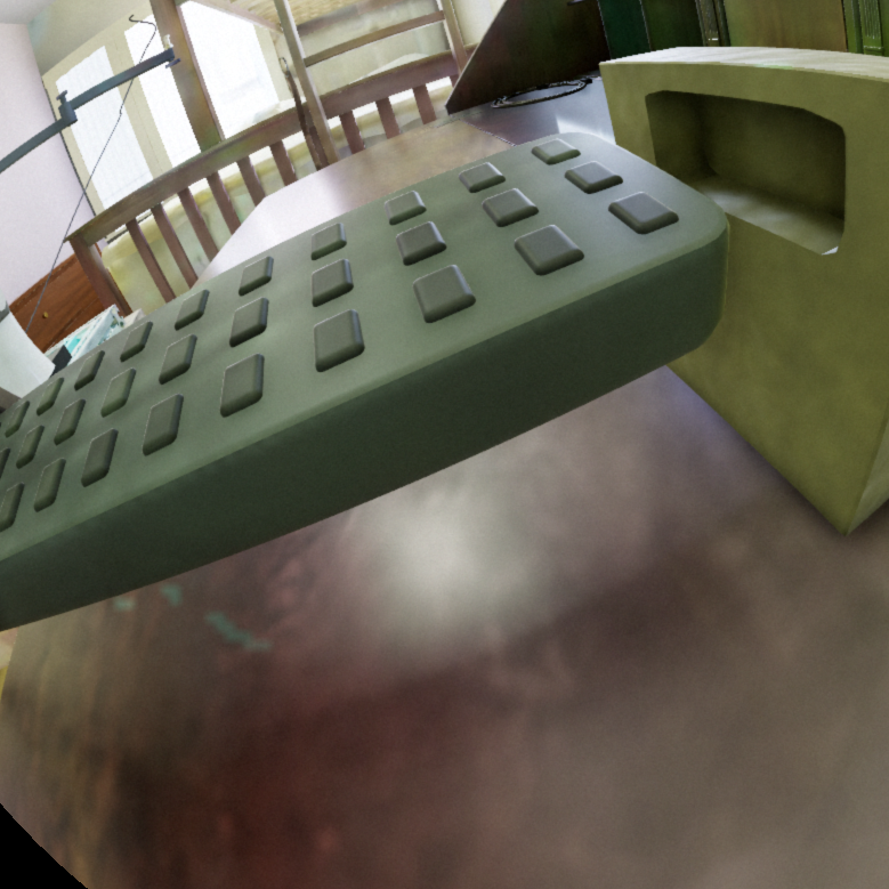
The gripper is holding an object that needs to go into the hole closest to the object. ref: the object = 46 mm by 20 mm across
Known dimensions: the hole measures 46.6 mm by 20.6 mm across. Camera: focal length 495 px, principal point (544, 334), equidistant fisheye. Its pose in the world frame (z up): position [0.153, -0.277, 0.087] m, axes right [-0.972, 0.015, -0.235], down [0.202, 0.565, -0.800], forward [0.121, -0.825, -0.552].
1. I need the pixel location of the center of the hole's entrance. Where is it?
(729, 158)
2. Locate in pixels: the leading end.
(654, 209)
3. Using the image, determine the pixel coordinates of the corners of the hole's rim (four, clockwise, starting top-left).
(642, 88), (844, 116), (841, 265), (659, 186)
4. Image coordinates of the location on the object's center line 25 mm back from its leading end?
(510, 265)
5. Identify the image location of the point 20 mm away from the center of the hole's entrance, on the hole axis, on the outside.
(625, 192)
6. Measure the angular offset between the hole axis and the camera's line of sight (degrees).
51.9°
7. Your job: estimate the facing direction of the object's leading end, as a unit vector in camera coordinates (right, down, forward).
[0.90, -0.40, 0.18]
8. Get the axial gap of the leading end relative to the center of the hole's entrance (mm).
13 mm
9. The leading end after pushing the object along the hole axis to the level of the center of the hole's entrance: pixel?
(718, 186)
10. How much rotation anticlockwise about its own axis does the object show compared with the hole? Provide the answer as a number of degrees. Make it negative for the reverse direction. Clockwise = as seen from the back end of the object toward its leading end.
-9.2
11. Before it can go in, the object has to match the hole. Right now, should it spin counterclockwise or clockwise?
counterclockwise
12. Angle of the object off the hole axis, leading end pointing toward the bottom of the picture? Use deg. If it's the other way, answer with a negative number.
-0.4
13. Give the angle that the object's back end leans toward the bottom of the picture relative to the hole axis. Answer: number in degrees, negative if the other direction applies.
+0.4
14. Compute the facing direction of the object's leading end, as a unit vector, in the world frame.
[-0.93, -0.36, 0.01]
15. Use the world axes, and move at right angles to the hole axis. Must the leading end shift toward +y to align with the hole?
yes
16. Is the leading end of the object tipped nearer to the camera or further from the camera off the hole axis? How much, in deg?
nearer, 0.2°
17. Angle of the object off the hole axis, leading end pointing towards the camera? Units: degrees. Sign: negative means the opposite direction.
+0.2
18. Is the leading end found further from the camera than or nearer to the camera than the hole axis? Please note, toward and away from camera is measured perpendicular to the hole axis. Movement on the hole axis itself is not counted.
further
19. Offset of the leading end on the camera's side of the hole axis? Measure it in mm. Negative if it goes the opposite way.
-6
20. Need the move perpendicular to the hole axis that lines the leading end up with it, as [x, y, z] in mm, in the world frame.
[-1.4, 3.5, 5.9]
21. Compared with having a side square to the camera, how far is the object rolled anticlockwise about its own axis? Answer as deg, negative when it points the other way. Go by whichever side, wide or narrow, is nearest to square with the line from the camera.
-34.2
